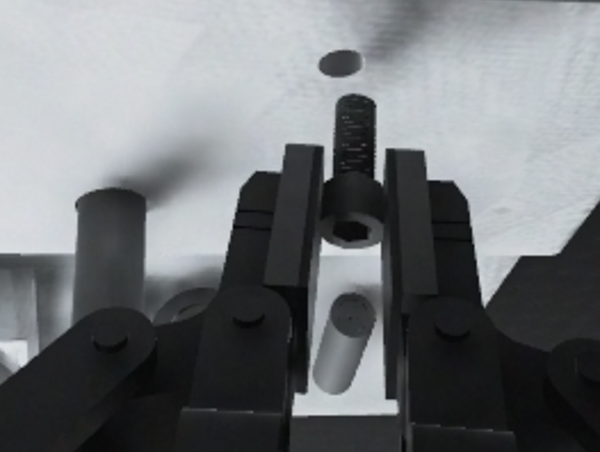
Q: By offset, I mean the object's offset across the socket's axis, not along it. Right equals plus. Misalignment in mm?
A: 2 mm
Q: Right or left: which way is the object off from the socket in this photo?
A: It's off to the right.
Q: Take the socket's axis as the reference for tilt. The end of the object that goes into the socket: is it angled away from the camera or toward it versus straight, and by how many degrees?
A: Away from the camera, 5°
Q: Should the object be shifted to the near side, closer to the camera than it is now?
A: Yes
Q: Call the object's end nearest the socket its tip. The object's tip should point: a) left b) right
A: a
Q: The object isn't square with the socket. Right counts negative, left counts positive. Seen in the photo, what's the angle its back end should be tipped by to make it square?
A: -8°
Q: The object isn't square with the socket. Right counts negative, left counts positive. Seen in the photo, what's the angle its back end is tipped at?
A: 8°
